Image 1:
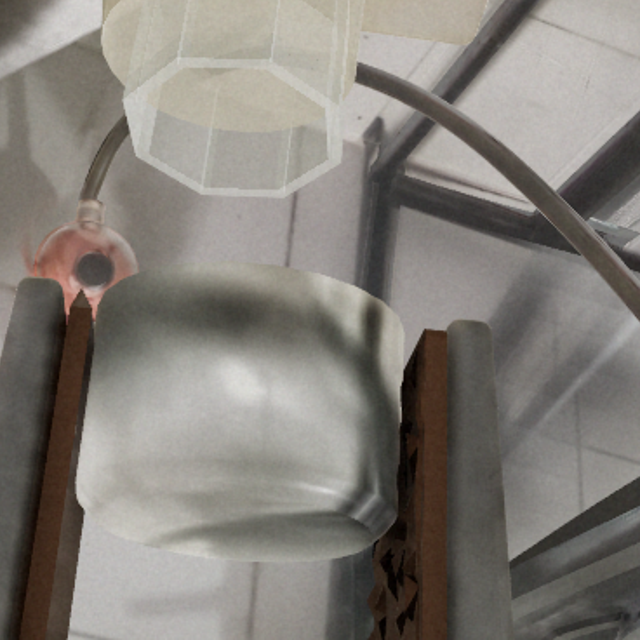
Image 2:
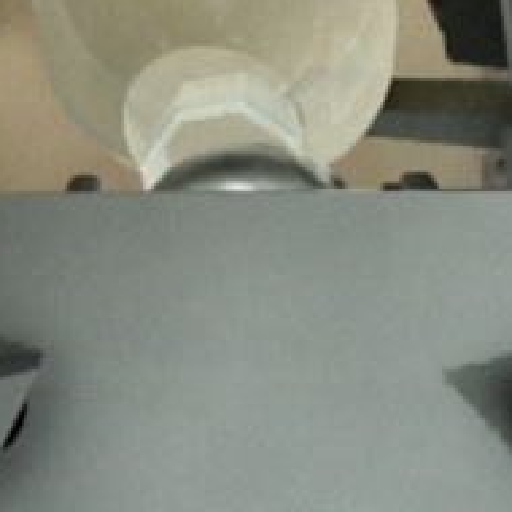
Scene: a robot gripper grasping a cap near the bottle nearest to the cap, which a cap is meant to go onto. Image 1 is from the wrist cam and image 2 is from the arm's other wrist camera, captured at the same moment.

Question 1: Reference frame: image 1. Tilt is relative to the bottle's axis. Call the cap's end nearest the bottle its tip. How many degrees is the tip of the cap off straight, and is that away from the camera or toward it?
9°, toward the camera
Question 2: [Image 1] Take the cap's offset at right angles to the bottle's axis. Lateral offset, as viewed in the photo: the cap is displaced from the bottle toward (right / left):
Right
